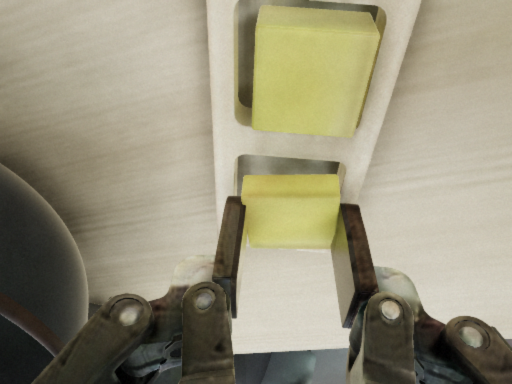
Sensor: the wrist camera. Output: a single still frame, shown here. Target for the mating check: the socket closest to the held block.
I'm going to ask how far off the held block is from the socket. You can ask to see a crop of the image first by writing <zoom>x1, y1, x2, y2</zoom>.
<zoom>180, 110, 390, 320</zoom>
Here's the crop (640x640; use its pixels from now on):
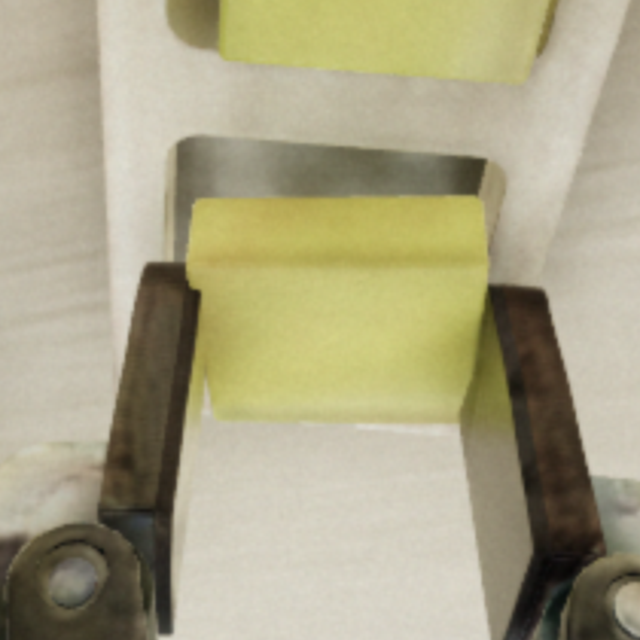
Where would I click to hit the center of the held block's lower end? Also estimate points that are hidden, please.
(338,281)
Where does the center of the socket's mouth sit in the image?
(321,270)
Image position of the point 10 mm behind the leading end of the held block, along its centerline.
(337,347)
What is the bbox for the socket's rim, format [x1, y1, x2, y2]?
[163, 132, 513, 385]
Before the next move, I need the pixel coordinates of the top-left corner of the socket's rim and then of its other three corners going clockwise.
(164,132), (513,160), (452,385), (163,360)
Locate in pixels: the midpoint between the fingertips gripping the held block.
(336,322)
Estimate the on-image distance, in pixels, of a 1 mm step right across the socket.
8.0
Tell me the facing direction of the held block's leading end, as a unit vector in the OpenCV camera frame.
[0.07, -0.76, 0.64]
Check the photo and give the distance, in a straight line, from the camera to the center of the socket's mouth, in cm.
14.4 cm
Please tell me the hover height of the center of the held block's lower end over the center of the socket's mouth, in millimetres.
2
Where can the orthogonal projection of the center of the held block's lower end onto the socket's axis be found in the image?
(321,283)
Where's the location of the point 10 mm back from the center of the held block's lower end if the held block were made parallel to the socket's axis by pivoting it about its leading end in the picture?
(337,341)
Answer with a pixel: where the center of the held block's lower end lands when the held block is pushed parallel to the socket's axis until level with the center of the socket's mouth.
(338,268)
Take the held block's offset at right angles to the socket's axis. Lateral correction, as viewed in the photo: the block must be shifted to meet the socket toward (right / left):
Left
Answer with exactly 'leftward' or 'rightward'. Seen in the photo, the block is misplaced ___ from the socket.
rightward
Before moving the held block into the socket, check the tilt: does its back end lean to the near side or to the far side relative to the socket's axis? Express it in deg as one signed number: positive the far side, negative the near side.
+7
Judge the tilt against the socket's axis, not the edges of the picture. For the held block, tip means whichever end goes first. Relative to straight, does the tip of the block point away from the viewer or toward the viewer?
toward
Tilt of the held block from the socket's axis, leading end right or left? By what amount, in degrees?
0°
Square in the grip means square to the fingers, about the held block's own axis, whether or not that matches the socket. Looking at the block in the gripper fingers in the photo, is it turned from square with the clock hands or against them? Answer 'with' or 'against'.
against
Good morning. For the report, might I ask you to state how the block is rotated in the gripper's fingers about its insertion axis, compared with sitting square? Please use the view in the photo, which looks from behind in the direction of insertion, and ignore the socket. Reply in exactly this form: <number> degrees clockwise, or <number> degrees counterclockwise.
6 degrees counterclockwise
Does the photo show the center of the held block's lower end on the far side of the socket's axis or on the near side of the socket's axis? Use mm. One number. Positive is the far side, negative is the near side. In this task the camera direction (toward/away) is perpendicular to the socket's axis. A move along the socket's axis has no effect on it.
0
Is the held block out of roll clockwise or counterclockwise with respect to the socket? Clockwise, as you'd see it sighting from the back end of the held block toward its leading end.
Counterclockwise
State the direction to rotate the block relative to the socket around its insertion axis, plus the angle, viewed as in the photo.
clockwise, 7°
